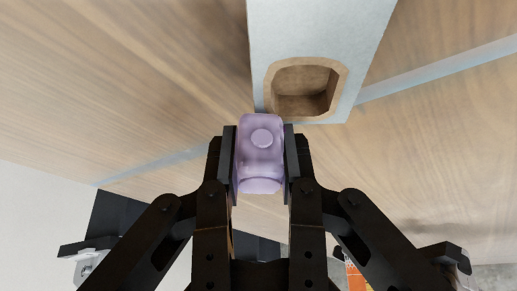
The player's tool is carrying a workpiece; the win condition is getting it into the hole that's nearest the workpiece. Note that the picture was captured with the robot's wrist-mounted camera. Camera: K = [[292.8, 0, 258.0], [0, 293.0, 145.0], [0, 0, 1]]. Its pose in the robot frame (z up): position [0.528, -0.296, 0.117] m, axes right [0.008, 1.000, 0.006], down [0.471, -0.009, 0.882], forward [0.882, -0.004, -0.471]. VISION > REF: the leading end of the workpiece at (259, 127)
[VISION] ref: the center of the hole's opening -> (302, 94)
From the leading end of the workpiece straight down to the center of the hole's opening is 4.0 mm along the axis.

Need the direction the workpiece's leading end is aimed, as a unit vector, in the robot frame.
[0.03, 0.00, -1.00]
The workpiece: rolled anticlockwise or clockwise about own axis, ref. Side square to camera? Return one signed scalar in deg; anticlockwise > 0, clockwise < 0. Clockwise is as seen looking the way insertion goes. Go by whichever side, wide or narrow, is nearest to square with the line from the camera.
-4
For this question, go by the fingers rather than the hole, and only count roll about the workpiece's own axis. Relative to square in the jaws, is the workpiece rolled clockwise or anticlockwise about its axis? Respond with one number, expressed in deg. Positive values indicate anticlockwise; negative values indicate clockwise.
-6
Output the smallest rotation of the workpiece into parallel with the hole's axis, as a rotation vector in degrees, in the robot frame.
[0, 2, 0]
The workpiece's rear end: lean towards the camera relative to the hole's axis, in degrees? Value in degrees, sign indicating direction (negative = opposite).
+2
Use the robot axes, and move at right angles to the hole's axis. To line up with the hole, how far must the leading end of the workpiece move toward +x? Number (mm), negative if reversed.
-23.6
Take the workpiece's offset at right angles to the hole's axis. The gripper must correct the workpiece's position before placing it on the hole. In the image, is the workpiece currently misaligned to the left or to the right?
To the left
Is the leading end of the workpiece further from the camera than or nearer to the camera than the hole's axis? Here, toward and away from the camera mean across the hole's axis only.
further
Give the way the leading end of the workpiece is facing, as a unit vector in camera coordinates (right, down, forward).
[-0.01, -0.87, 0.50]
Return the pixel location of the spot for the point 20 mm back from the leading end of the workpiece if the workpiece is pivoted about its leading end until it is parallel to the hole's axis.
(259, 161)
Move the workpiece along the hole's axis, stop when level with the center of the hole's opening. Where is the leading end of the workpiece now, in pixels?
(259, 121)
